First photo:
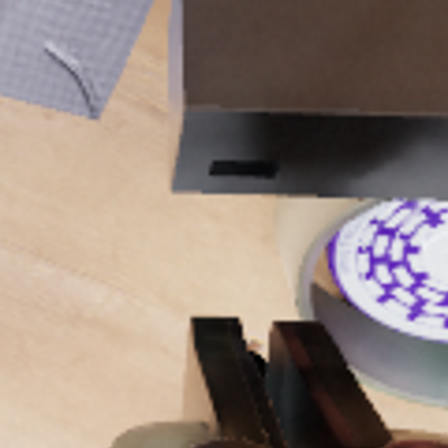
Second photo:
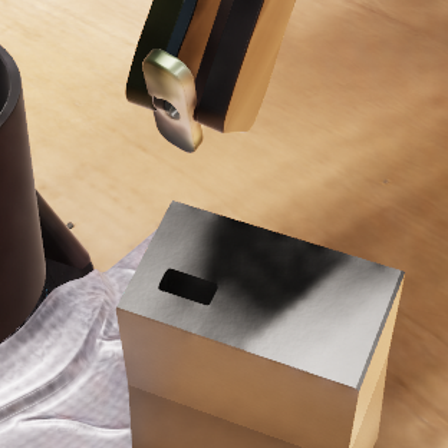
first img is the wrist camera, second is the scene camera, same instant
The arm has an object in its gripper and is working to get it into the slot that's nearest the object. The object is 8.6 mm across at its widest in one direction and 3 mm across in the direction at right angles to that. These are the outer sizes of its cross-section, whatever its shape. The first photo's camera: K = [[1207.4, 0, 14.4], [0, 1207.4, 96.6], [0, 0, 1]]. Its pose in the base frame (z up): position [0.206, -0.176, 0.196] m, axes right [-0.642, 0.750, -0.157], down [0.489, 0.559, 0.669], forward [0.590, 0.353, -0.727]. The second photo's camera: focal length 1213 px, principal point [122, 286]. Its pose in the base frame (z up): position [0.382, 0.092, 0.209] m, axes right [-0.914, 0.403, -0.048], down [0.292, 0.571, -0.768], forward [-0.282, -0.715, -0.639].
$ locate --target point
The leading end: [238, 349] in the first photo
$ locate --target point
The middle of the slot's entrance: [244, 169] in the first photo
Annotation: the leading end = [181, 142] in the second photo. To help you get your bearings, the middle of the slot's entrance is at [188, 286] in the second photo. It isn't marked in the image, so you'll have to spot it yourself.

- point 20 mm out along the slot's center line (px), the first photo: [250, 284]
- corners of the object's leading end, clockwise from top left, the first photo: [210, 349], [218, 347], [266, 349], [257, 352]
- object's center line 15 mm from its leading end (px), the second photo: [173, 99]
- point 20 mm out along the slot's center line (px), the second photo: [184, 227]
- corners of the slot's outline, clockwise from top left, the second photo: [167, 267], [219, 284], [209, 306], [156, 289]
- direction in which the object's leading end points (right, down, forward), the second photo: [0.14, 0.36, 0.92]
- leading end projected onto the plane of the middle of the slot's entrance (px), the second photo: [188, 248]
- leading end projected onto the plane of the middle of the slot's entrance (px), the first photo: [229, 143]
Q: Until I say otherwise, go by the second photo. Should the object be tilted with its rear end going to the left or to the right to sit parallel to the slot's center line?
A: right
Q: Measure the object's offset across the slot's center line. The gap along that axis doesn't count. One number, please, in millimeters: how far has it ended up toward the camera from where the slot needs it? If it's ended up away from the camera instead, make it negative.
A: -9.2 mm
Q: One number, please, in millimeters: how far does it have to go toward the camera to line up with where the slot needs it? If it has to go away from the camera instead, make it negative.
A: +9.2 mm
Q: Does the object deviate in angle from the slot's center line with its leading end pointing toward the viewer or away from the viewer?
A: away
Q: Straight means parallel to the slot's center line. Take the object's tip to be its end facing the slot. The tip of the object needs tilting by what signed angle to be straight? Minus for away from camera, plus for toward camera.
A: +11°
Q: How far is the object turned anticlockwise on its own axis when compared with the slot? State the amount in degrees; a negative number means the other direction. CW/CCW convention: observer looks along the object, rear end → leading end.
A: -14
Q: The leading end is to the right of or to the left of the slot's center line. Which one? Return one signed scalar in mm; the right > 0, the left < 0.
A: +0.6
